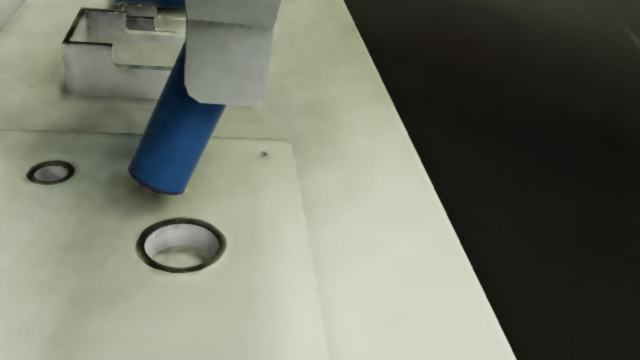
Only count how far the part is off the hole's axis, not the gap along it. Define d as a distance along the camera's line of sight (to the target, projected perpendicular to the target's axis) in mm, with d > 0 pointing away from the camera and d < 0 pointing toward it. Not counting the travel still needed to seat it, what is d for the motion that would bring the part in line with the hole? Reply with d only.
-13.1
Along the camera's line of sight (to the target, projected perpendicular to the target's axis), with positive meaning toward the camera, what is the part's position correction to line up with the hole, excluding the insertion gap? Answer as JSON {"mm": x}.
{"mm": 13.1}
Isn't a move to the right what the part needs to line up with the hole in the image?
Yes
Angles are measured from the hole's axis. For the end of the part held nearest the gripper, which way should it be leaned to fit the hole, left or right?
left
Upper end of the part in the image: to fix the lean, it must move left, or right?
left
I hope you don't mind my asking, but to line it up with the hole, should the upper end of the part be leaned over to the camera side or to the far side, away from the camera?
Camera side
